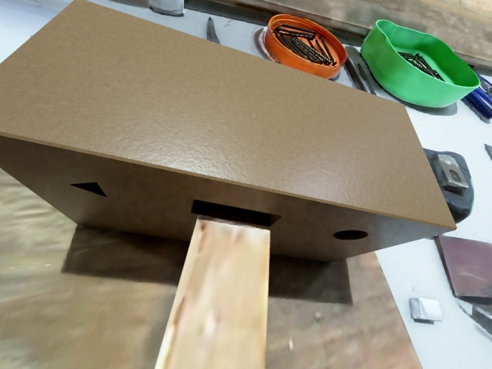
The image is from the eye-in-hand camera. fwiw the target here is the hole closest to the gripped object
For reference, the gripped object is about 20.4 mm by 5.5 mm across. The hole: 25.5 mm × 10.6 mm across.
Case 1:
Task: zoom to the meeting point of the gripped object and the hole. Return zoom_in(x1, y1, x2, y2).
zoom_in(120, 119, 370, 369)
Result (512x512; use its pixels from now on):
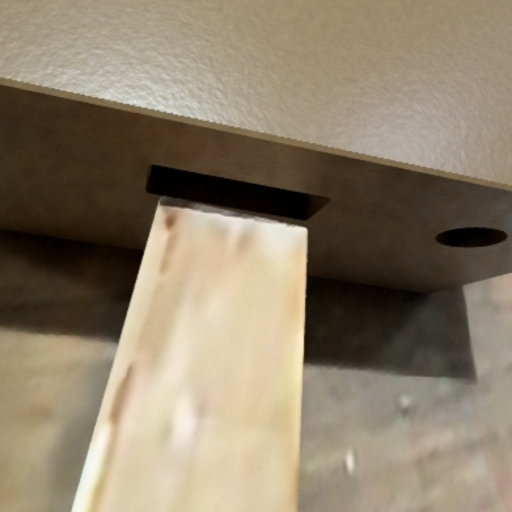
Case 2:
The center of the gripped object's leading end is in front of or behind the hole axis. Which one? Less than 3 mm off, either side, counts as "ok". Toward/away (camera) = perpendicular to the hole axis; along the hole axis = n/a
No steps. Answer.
ok
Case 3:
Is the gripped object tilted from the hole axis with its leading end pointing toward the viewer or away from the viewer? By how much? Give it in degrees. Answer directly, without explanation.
Away, 8.3 degrees
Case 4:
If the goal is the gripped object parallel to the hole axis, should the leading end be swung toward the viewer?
Yes
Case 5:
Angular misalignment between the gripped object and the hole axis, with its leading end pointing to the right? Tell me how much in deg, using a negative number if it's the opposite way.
+1.9
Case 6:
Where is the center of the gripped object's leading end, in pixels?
[232, 219]
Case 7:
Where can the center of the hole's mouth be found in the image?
[236, 195]
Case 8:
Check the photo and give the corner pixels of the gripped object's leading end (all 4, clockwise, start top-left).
[160, 193], [309, 226], [295, 242], [157, 212]
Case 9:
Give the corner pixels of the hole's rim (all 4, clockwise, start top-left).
[147, 163], [333, 198], [306, 221], [145, 192]
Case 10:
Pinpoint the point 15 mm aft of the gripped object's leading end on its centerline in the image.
[214, 335]
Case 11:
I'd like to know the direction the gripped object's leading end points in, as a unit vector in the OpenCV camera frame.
[0.10, -0.78, 0.62]
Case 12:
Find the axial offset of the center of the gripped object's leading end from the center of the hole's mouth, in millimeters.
3.8 mm
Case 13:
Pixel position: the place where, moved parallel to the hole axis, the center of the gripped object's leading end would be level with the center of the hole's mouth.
[235, 194]
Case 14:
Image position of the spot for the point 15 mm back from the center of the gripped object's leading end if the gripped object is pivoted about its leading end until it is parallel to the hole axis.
[217, 339]
